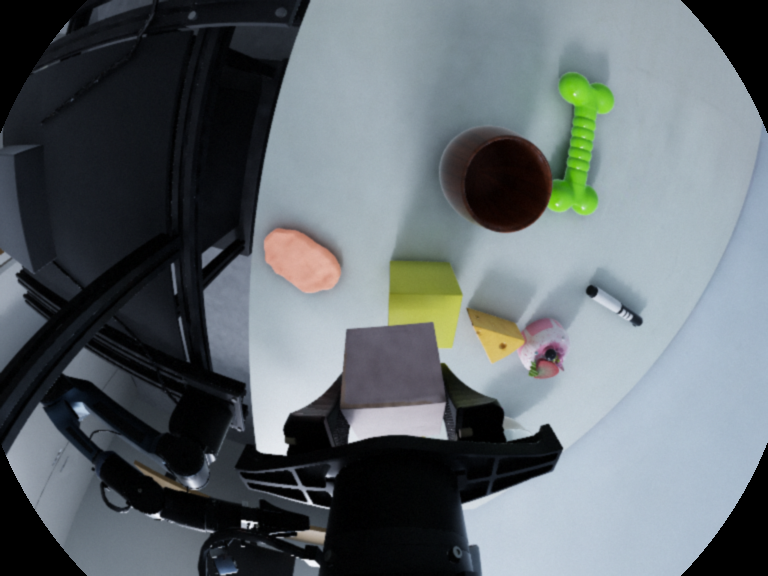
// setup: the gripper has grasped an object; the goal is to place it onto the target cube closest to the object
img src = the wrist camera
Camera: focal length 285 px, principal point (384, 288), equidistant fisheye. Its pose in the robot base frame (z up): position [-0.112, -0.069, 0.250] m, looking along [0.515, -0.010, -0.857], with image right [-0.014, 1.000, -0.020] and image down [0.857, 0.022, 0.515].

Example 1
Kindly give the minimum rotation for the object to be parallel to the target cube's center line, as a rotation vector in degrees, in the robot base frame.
[2, -11, 0]
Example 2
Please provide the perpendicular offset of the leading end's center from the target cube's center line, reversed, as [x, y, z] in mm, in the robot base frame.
[-0.5, 26.1, 0.0]
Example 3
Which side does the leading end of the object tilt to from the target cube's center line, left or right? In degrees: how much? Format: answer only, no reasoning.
Left, 1°
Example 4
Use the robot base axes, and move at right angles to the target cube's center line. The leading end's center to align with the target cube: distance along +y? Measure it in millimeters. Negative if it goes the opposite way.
26.1
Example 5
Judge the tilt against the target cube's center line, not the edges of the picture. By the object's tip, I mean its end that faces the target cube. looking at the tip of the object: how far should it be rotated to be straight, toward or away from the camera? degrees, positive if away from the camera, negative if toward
+11°
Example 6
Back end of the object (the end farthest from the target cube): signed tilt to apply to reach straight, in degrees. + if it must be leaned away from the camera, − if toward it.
-11°
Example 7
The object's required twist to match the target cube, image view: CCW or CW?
CW
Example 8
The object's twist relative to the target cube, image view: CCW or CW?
CCW
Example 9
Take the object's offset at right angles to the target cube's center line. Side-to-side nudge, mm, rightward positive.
26.0 mm
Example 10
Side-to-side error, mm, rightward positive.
-26.0 mm
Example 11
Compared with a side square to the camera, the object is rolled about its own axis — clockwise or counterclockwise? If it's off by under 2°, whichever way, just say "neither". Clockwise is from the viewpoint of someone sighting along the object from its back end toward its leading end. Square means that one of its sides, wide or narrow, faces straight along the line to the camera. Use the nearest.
Counterclockwise
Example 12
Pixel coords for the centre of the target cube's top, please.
(423, 323)
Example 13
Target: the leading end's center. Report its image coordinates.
(393, 350)
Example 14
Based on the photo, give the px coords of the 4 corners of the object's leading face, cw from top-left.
(346, 328), (433, 321), (431, 367), (360, 372)
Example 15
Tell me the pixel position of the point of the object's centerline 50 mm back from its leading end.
(395, 411)
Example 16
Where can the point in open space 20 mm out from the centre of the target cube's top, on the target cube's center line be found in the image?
(425, 339)
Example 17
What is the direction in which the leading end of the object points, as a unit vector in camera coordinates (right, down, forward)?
[-0.02, -0.67, 0.74]
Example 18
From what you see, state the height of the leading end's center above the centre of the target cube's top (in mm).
33.0 mm
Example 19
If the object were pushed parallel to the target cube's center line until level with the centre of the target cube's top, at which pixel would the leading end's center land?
(392, 323)
